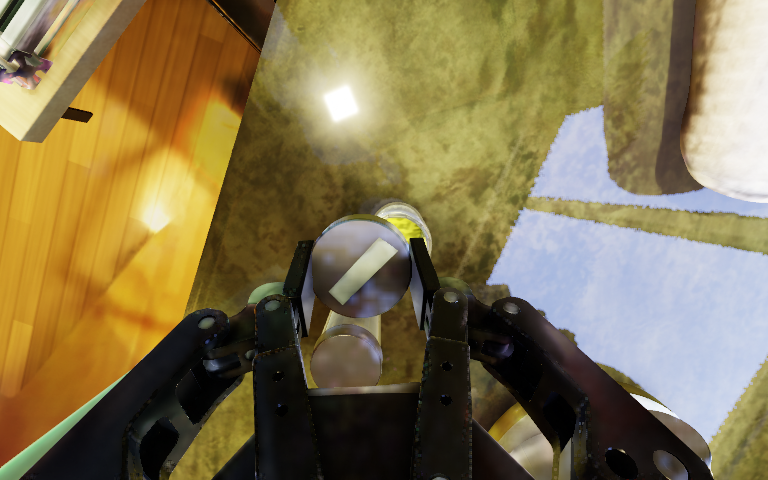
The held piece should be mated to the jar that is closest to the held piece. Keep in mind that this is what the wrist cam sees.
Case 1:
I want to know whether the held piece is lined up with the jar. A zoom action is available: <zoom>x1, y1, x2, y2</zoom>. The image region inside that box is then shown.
<zoom>250, 90, 480, 320</zoom>
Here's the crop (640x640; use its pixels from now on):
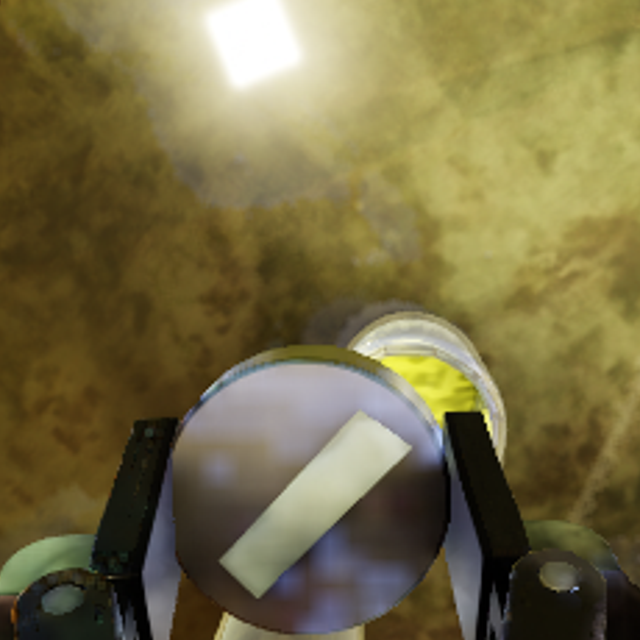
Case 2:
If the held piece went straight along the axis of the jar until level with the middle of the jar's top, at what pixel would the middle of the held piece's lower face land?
x=323, y=439
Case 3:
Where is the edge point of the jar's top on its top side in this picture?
x=410, y=347
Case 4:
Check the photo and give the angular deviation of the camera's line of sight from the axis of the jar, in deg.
13 deg
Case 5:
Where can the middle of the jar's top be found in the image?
x=410, y=444
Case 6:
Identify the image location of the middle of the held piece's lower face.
x=312, y=479
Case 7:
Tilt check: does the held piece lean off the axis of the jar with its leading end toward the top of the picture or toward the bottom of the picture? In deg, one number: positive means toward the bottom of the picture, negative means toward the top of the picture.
-1
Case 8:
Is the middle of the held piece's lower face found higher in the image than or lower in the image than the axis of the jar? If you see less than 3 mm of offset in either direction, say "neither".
neither
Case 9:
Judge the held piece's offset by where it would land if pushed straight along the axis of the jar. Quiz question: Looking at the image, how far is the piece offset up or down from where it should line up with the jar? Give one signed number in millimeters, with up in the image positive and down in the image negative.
+1.0 mm
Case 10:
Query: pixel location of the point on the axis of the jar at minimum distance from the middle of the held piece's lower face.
x=417, y=485
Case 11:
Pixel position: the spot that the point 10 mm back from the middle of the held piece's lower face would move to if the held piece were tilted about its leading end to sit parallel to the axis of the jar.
x=308, y=495
